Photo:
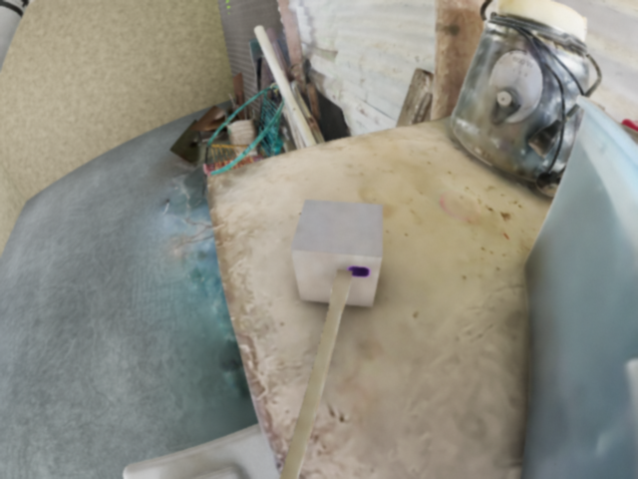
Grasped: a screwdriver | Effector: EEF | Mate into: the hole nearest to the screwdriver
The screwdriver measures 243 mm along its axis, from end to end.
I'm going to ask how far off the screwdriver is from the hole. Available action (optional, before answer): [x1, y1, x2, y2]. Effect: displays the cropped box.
[290, 240, 390, 340]
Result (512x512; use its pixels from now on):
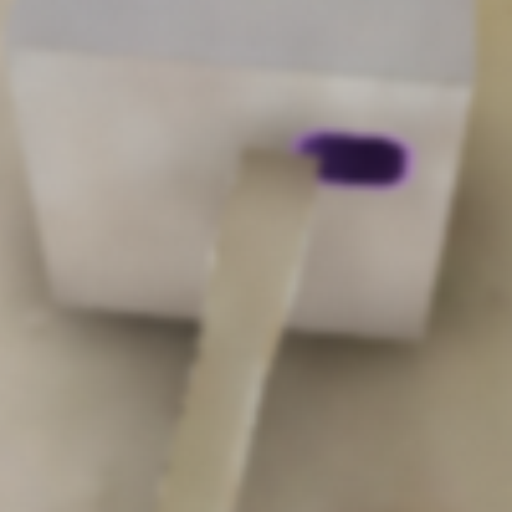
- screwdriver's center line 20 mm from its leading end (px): (241, 322)

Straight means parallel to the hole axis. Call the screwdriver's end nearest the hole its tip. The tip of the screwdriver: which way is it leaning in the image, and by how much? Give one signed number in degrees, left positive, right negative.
-5°

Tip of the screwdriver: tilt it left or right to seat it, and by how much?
Left by 5°
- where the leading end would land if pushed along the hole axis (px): (283, 141)
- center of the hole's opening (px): (352, 160)
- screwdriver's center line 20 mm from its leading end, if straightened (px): (259, 329)

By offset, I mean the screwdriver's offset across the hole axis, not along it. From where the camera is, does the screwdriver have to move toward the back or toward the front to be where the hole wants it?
back

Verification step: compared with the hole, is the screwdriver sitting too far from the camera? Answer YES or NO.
NO
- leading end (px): (282, 154)
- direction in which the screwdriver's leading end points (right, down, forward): [0.24, -0.69, 0.68]

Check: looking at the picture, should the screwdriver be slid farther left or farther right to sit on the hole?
Farther right

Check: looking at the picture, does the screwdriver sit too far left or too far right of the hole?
Too far left
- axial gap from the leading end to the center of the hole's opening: 1.6 mm
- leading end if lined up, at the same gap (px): (351, 173)
